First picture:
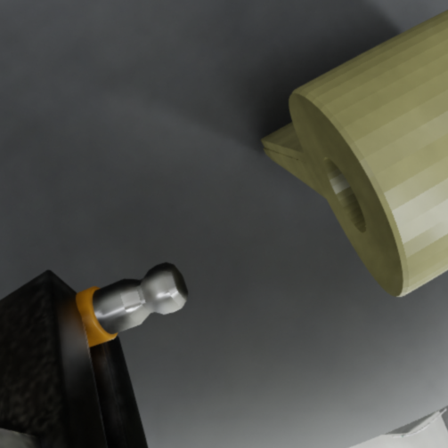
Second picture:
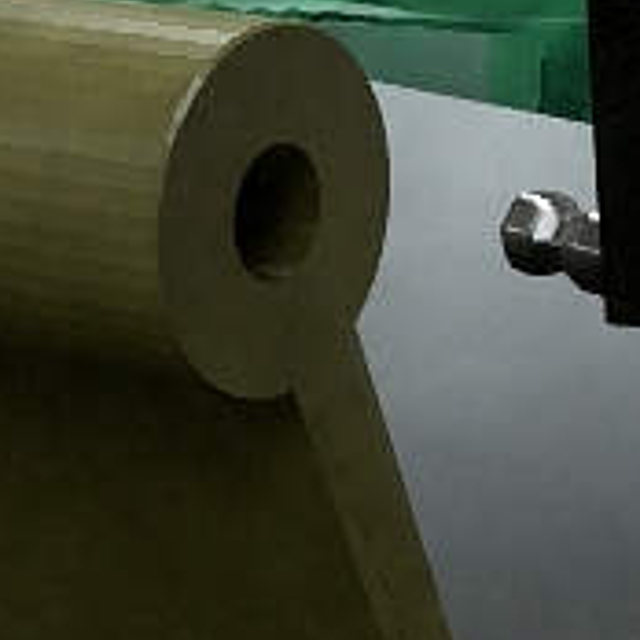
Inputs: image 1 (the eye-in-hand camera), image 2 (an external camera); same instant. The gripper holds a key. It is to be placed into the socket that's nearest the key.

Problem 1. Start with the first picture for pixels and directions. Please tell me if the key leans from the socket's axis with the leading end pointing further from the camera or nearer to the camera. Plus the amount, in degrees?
nearer, 4 degrees
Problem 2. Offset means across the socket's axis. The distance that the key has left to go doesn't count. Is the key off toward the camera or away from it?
toward
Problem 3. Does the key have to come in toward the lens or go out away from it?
out
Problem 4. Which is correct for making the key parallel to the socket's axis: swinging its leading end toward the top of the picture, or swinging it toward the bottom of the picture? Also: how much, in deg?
up, 5 degrees
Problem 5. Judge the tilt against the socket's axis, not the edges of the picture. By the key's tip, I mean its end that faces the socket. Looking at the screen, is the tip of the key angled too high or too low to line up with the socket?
Too low
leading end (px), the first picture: (180, 282)
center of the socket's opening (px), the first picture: (344, 195)
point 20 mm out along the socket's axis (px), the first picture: (211, 266)
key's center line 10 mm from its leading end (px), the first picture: (113, 308)
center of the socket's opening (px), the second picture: (277, 212)
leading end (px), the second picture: (518, 226)
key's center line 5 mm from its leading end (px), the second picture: (574, 242)
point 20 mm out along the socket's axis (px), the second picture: (493, 246)
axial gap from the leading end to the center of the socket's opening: 23.9 mm
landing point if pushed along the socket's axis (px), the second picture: (258, 186)
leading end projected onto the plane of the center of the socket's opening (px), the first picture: (349, 192)
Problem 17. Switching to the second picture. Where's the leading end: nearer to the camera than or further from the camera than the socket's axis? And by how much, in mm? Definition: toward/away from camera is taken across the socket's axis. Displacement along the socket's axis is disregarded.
nearer, 2.9 mm
